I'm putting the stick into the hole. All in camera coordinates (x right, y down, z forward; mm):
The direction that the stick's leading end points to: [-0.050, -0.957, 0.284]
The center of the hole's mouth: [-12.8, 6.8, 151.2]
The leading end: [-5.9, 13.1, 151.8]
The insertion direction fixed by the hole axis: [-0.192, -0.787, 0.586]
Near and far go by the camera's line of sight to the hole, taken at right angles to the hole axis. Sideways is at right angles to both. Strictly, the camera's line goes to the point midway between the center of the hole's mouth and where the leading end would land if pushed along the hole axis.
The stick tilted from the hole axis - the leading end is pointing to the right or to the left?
right

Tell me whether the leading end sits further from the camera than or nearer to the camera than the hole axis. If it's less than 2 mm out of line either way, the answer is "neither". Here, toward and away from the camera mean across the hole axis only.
further

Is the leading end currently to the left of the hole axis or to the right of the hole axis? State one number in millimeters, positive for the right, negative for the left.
+5.7

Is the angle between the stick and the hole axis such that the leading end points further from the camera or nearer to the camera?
nearer
